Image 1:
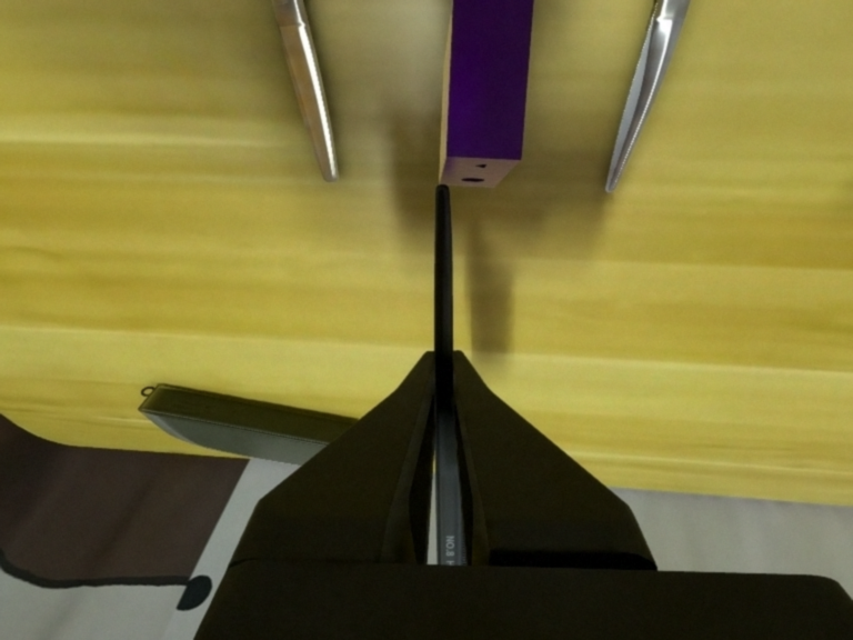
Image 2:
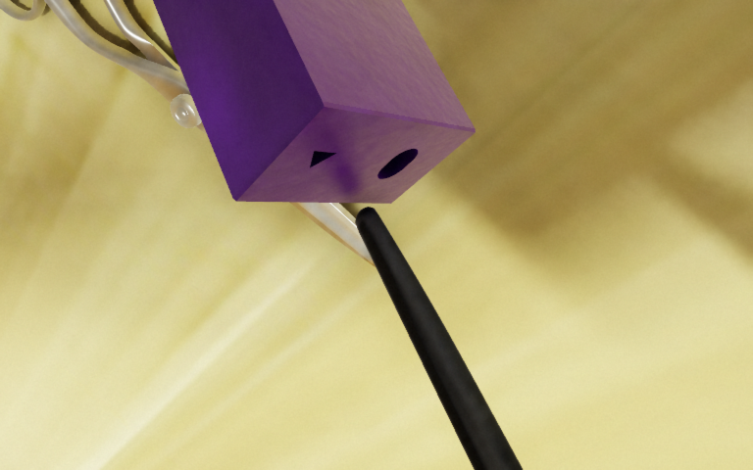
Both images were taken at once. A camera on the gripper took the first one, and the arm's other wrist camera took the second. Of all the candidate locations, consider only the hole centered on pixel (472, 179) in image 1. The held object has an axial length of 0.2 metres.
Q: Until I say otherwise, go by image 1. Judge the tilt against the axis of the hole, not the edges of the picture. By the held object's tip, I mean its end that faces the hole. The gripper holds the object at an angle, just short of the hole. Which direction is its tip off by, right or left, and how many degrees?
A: Left, 3 degrees
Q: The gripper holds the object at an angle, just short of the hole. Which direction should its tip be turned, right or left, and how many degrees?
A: Right, 3 degrees
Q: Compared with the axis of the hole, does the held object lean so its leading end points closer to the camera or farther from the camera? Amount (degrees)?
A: Farther, 1°
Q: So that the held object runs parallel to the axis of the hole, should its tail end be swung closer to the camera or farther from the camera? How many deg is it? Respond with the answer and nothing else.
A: Farther, 1°
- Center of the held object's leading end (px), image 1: (442, 184)
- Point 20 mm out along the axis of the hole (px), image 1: (469, 243)
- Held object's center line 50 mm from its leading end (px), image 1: (444, 335)
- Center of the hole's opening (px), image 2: (397, 164)
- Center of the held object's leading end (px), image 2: (361, 210)
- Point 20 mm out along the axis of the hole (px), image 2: (459, 284)
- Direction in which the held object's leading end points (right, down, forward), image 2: [-0.44, -0.82, 0.37]
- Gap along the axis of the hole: 1.7 mm
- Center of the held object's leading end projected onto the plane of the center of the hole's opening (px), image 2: (357, 201)
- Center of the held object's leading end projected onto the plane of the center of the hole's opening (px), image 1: (442, 178)
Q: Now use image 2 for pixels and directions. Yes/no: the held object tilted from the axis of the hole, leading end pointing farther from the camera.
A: Yes
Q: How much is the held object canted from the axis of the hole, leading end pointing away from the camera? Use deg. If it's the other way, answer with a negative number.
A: 3
